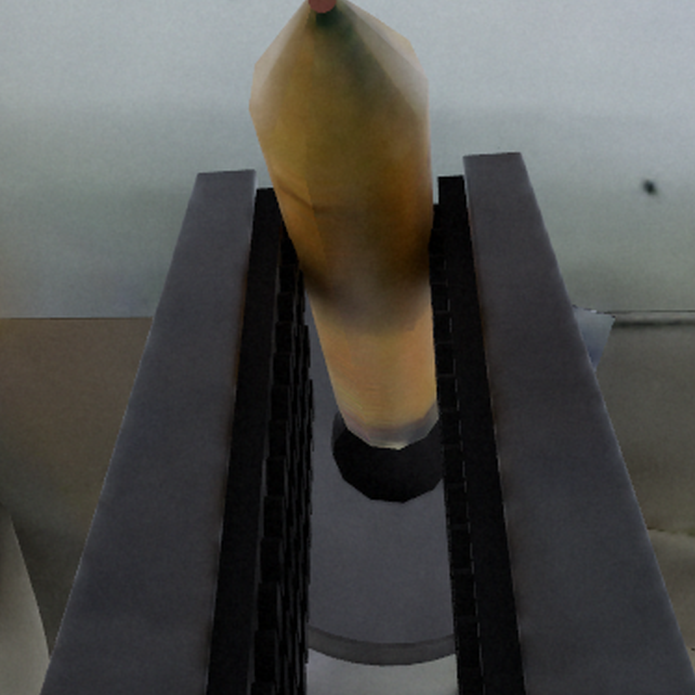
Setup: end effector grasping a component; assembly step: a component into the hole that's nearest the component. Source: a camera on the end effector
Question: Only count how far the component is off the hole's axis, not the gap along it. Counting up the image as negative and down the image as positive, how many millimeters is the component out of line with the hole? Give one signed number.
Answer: +2.7 mm

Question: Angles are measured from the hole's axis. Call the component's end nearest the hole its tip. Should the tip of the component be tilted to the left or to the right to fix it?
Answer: The tip should be tilted to the left.

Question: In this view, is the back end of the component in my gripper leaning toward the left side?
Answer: Yes

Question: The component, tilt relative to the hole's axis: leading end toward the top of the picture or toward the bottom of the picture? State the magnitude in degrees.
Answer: up, 3.7°

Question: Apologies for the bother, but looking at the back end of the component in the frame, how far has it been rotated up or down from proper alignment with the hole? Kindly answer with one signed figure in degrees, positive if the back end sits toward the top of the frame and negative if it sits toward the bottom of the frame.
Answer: -3.7°

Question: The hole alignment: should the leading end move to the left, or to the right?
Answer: right

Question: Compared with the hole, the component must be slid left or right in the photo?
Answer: Right
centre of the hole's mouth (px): (393,439)
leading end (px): (391,396)
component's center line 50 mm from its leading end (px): (373,294)
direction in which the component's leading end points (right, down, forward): [0.01, 0.35, 0.94]
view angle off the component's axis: 9.8°
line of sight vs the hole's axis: 12.3°

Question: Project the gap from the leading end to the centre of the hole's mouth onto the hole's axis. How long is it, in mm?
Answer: Hard to tell when looking along the axis: about 22 to 48 mm. A look from the side would settle it.
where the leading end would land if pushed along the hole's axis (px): (384,460)
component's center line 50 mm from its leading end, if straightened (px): (407,256)
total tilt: 4.9°
